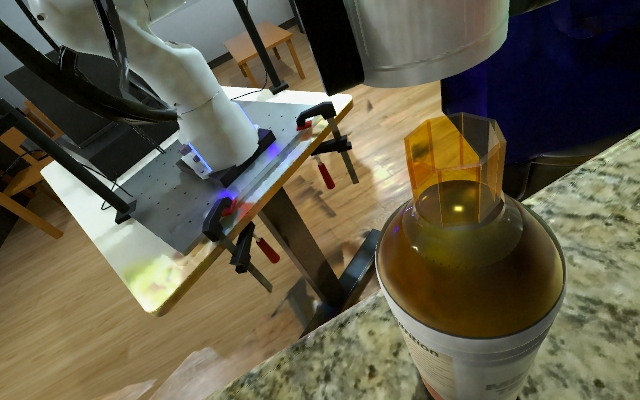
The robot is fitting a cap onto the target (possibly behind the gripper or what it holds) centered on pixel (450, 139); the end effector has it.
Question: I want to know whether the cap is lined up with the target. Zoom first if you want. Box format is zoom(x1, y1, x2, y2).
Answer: zoom(220, 0, 540, 320)
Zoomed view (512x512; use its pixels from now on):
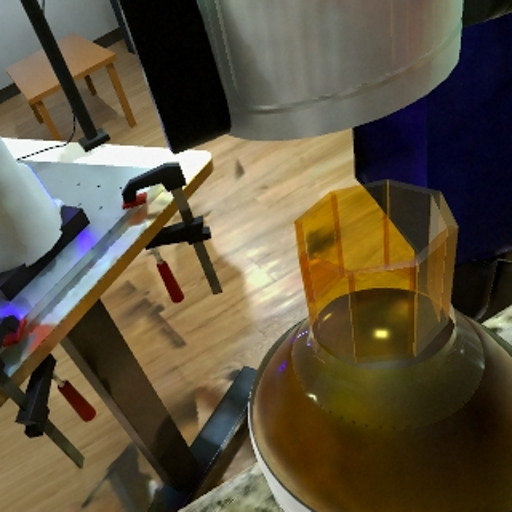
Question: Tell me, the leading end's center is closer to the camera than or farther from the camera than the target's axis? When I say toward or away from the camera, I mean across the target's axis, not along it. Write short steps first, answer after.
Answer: Leading end at [321, 77], target at [368, 223]
Gap along the axis ≈ 26.6 mm
Pushed straight on, it lands at [338, 238]
Its miss has a component of 10.5 px closer to the camera
Scale that way ≈ 3.8 px/mm
Offset = 10.5 / 3.8 = 2.8 mm
=> Closer
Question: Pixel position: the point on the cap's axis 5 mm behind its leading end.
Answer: [317, 35]
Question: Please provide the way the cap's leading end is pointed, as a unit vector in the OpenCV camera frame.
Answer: [0.33, 0.67, 0.66]
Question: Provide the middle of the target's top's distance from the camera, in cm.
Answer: 8.8 cm
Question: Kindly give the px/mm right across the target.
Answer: 6.6
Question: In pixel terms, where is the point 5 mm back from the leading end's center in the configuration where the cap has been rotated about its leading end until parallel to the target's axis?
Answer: [317, 36]
